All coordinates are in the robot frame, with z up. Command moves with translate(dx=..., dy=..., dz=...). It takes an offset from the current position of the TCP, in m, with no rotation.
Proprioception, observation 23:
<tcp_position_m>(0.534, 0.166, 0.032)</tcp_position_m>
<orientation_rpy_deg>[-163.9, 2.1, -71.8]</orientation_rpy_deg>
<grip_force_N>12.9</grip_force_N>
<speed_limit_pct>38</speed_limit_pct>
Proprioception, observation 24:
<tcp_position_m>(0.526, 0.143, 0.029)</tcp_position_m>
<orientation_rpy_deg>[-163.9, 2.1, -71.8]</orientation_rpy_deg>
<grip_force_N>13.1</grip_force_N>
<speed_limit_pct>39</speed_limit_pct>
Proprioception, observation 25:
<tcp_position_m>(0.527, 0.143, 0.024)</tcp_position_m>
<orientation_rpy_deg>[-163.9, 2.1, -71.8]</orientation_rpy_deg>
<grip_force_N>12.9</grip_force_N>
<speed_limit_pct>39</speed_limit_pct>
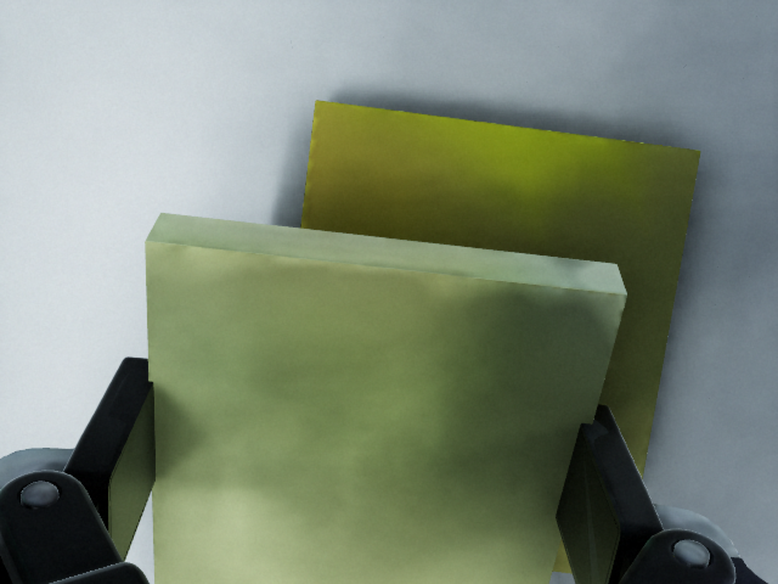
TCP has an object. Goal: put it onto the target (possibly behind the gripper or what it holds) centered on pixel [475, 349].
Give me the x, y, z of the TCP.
(0.527, 0.143, 0.024)
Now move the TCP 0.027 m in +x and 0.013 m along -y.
translate(dx=0.027, dy=-0.013, dz=0.000)
